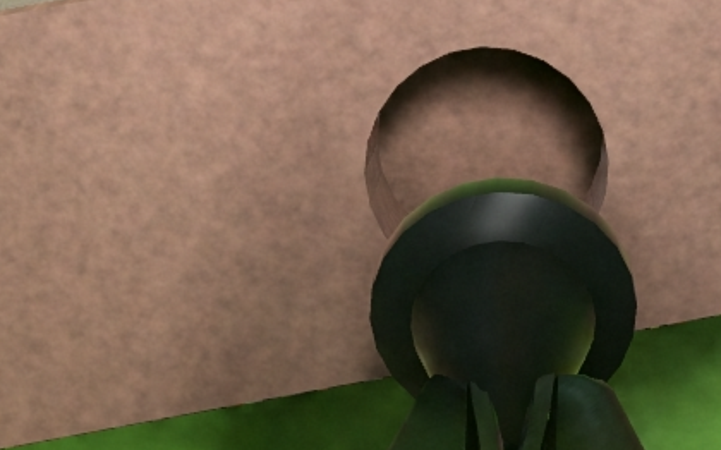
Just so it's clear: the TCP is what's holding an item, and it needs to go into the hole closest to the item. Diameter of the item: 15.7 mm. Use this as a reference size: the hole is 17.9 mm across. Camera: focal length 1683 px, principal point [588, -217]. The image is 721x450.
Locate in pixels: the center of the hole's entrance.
[486, 168]

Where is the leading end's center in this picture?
[504, 286]

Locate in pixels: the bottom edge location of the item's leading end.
[504, 399]

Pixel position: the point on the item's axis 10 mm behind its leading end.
[501, 388]

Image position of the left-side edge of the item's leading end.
[373, 288]

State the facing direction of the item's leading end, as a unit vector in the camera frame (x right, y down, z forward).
[-0.03, -0.27, 0.96]

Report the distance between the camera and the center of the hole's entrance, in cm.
12.8 cm

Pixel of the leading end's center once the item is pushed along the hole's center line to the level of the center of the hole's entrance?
[509, 191]

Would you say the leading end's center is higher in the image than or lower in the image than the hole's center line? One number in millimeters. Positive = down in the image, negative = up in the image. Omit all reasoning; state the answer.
2

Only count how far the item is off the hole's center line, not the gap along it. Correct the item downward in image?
No

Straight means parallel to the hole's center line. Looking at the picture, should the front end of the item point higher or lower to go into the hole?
lower
